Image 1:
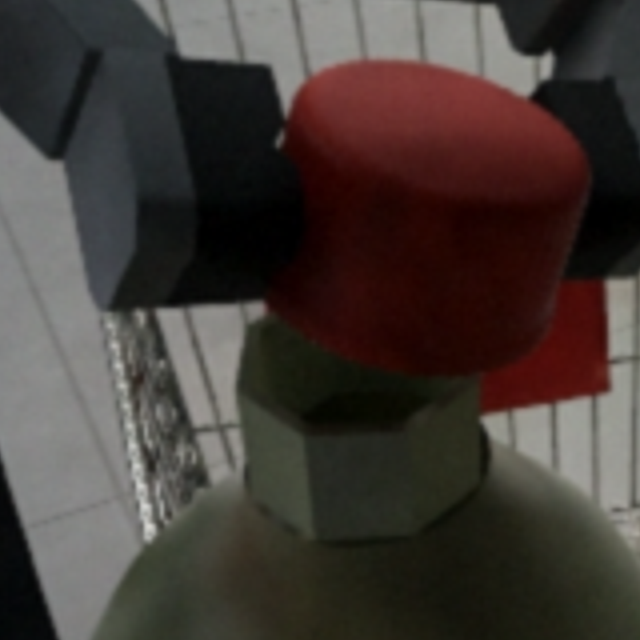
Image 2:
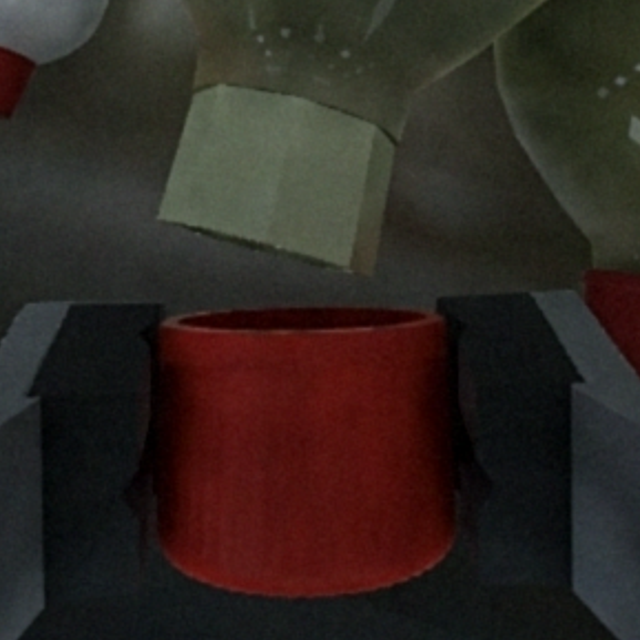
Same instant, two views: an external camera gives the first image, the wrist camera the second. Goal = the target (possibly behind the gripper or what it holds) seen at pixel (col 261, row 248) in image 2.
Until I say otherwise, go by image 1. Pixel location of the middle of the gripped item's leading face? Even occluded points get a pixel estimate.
(405, 283)

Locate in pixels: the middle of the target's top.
(360, 353)

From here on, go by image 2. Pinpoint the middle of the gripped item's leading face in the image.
(301, 317)

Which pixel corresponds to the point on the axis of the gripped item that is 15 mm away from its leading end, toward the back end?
(305, 489)

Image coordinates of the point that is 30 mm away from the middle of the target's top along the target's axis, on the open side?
(182, 582)

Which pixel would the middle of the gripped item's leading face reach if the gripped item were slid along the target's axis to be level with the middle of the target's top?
(313, 261)

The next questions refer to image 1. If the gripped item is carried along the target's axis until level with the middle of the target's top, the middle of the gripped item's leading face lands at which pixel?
(407, 325)

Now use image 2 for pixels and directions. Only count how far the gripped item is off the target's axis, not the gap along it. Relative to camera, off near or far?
Near

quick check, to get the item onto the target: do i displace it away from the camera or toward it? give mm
away from the camera, 2.2 mm

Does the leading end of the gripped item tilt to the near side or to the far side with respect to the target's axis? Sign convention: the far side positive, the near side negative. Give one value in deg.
-3

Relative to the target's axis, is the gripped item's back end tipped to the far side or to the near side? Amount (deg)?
Far side, 3°

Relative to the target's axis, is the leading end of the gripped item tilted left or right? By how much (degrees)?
Left, 15°

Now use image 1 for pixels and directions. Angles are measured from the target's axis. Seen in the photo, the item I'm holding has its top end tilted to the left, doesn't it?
No

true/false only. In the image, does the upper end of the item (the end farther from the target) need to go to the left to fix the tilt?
true

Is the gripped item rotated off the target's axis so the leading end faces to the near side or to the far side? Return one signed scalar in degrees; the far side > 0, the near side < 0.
-2
